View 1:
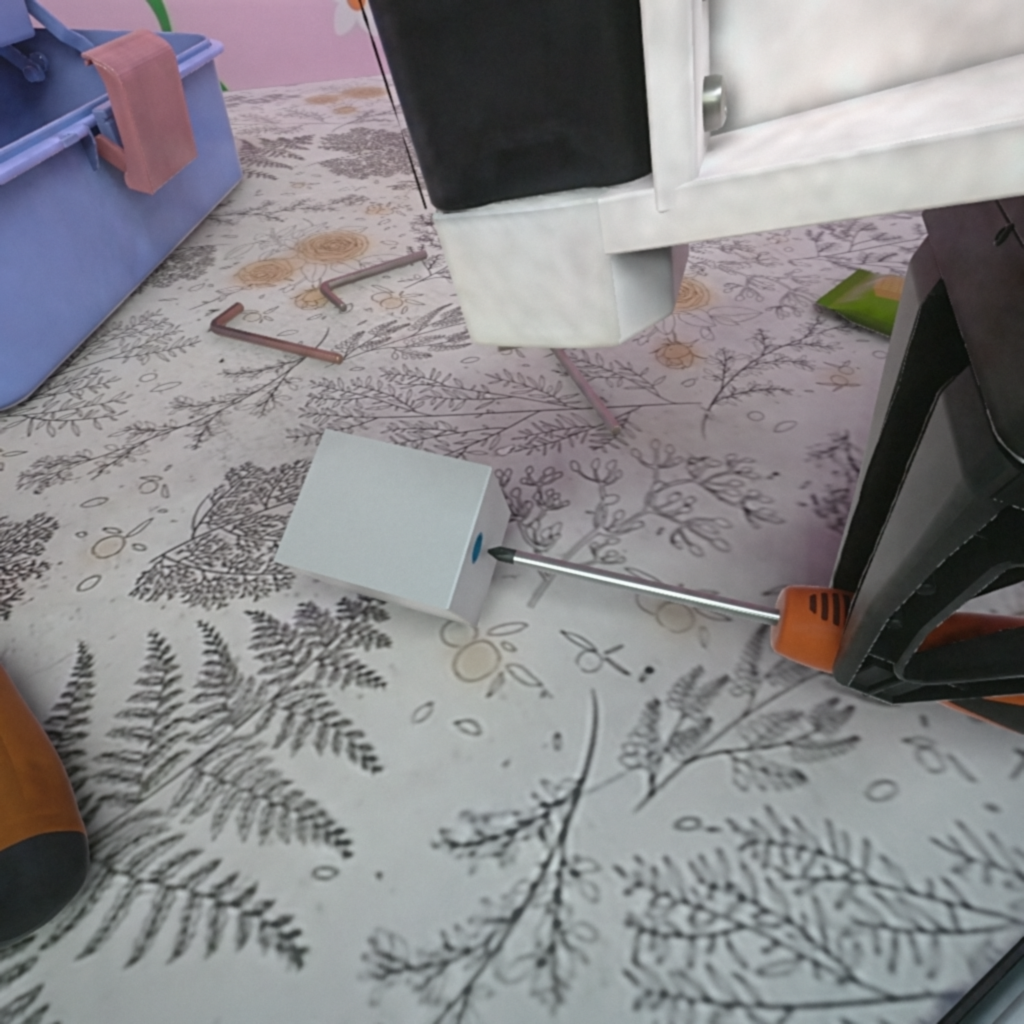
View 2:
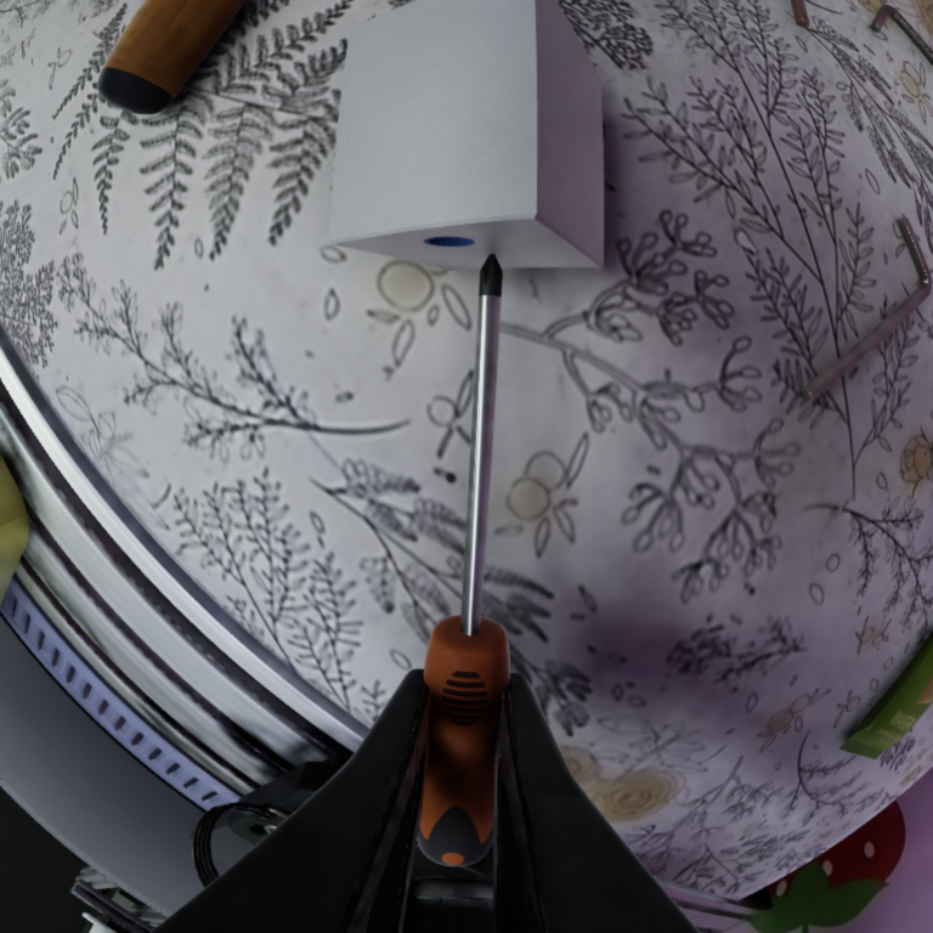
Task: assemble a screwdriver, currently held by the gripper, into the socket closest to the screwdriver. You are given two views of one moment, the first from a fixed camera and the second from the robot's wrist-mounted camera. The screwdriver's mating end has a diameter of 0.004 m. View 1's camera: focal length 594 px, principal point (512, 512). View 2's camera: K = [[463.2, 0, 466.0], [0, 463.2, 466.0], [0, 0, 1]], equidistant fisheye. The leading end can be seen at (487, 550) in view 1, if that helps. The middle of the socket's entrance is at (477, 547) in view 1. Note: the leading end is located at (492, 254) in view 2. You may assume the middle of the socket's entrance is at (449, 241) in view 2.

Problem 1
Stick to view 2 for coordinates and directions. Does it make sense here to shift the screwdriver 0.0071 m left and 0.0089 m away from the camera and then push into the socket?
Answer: Not yet. That move goes the wrong way. Swing the screwdriver's back end 4° away from the camera, pivoting on its leading end. Move the screwdriver 0.0071 m left and 0.0089 m toward the camera. Then push it straight in.
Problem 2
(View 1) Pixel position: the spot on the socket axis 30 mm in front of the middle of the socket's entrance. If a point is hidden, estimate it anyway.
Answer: (598, 579)
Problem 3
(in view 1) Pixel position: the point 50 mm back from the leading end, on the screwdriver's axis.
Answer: (682, 596)
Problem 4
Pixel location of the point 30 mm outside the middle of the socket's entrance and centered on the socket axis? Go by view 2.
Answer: (444, 428)
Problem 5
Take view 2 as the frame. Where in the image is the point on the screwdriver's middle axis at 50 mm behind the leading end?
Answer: (475, 530)
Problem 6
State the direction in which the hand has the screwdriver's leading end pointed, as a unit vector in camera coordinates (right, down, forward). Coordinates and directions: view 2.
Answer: [0.05, -0.98, -0.21]
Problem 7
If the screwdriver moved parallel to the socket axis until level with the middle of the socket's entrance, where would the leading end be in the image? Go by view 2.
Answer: (492, 253)
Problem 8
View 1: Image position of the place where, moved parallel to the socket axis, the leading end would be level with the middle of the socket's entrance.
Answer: (486, 550)
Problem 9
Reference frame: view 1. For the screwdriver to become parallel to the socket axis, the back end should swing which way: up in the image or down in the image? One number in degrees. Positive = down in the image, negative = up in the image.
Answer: 1
